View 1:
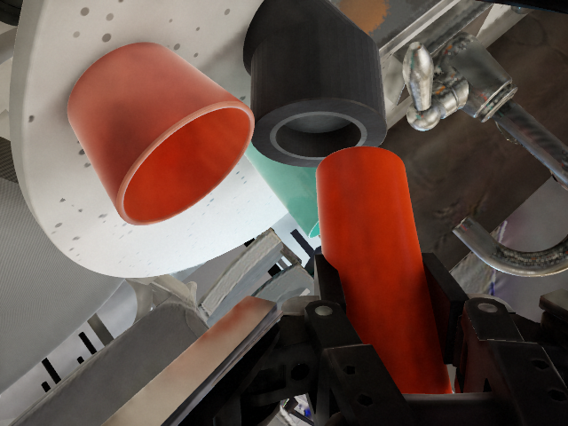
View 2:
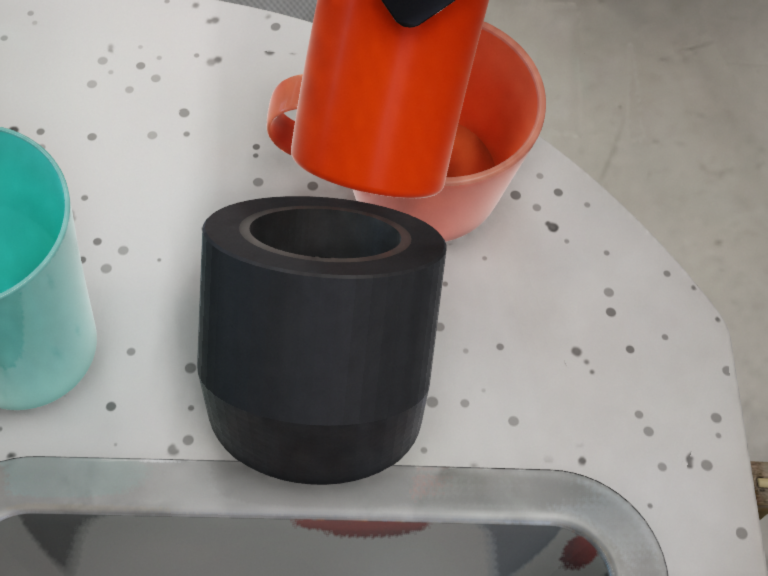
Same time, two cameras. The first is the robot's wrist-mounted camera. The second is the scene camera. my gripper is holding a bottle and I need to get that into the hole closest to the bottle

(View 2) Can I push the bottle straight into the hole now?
Not yet. Swing the bottle's back end 8° to the left, pivoting on its leading end. Shift the bottle 7.9 mm to the left and 15.0 mm away from the viewer. Then guide it straight in.
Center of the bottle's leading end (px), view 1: (359, 170)
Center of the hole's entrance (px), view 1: (318, 137)
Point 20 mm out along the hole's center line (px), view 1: (319, 181)
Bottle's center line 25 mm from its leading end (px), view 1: (363, 227)
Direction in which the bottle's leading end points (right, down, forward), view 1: [0.01, -0.88, 0.47]
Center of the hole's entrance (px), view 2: (325, 231)
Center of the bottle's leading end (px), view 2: (366, 174)
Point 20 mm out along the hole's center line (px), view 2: (332, 149)
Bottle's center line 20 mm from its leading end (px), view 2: (387, 83)
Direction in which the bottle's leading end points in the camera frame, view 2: [-0.23, 0.91, 0.33]
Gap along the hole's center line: 19.0 mm
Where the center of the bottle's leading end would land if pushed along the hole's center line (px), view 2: (358, 256)
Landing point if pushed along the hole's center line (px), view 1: (356, 127)
